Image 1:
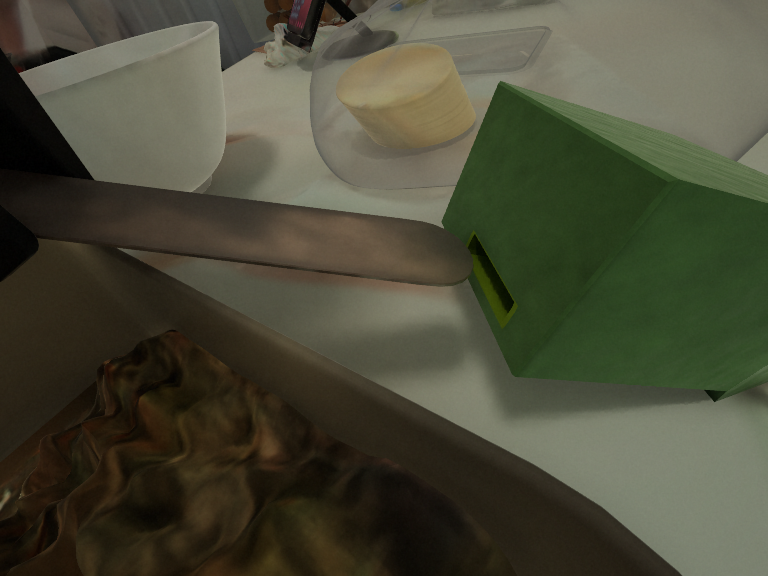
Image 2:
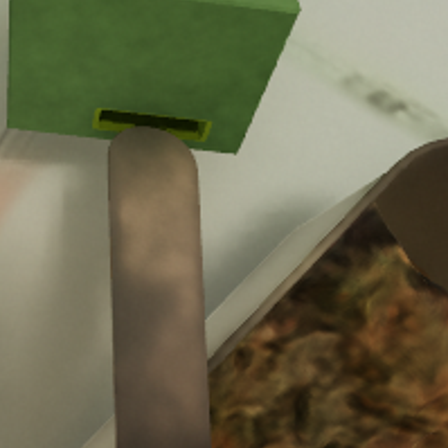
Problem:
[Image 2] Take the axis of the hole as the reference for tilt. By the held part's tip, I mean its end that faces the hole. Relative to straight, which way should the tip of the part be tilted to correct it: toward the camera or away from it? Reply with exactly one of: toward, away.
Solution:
away

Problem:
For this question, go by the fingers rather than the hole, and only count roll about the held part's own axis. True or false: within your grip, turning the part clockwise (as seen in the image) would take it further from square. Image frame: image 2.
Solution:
True

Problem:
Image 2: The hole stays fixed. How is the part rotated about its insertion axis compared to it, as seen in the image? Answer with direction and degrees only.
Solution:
clockwise 5 degrees

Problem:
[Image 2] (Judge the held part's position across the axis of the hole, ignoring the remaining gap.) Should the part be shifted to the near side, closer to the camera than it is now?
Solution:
No
